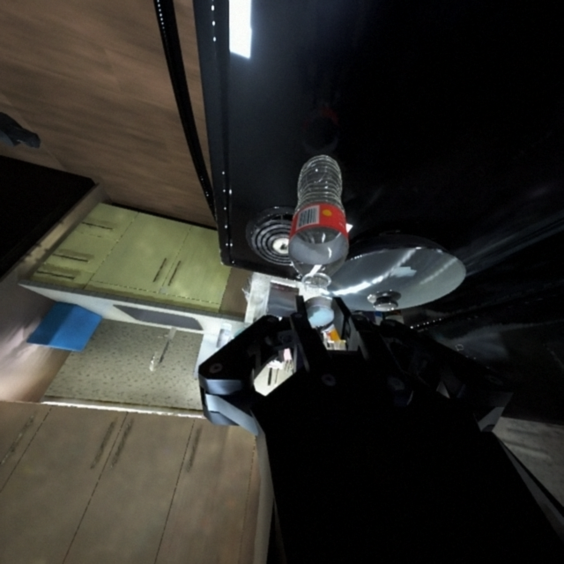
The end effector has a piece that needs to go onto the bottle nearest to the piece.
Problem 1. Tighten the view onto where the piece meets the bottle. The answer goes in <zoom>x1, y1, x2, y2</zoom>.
<zoom>260, 240, 360, 340</zoom>
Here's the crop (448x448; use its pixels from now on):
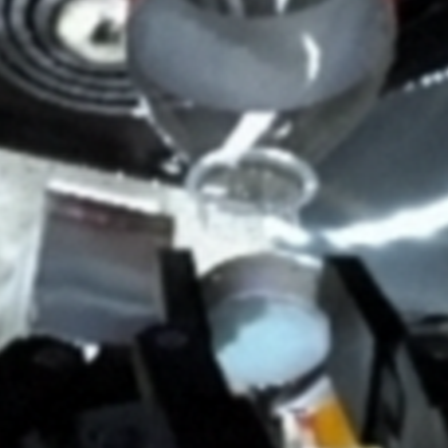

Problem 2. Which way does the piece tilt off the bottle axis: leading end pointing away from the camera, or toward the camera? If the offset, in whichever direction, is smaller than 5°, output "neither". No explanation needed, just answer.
Away

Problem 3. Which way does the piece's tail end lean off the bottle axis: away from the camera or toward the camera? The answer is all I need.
Toward

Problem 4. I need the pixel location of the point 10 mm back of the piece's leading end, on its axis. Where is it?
x=261, y=339

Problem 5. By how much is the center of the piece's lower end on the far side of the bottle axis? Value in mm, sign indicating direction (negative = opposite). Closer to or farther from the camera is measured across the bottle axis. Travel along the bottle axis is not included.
-2.5

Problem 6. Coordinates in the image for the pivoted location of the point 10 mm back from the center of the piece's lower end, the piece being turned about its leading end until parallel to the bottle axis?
x=254, y=348

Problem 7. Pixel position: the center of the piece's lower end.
x=255, y=301

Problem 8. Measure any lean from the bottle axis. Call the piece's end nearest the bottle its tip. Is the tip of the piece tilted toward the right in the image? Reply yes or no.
no

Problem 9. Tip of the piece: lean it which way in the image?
Right

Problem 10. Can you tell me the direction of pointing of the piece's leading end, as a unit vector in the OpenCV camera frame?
[0.02, -0.63, 0.78]

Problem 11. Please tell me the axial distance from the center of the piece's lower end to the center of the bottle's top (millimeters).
18.7

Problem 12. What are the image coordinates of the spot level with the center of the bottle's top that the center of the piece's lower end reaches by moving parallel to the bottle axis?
x=256, y=220

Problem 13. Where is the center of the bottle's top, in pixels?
x=248, y=225

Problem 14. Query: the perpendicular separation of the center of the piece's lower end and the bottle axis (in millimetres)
3.0
